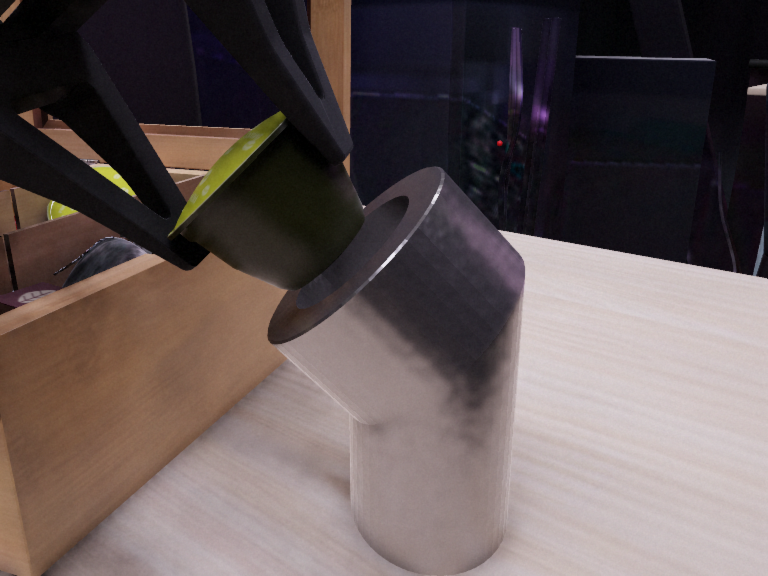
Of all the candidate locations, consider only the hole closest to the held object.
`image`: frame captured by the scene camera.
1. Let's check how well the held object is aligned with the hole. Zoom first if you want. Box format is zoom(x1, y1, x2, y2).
zoom(170, 100, 470, 400)
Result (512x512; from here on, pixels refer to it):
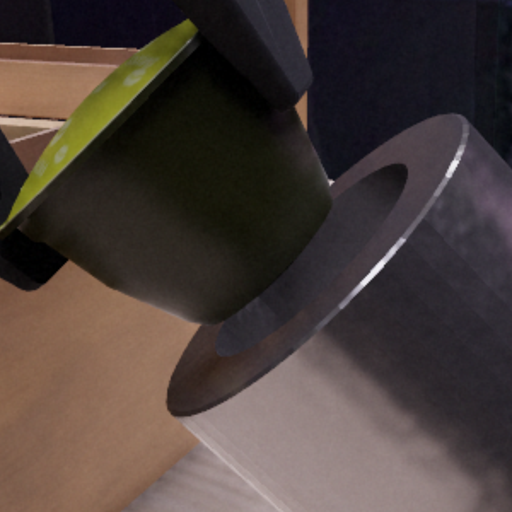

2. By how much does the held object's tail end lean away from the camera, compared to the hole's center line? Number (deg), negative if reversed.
1

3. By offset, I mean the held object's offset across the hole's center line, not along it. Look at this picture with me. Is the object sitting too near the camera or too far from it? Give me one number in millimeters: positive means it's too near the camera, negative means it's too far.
+7.0 mm

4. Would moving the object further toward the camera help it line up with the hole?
No
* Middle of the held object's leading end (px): (273,264)
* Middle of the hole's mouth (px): (309,257)
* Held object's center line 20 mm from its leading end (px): (185,178)
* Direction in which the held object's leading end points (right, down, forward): [0.68, 0.68, 0.28]
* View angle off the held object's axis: 79°
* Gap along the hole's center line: 5.1 mm
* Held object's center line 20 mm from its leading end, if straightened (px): (185,178)
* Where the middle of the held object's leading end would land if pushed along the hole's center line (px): (294,286)
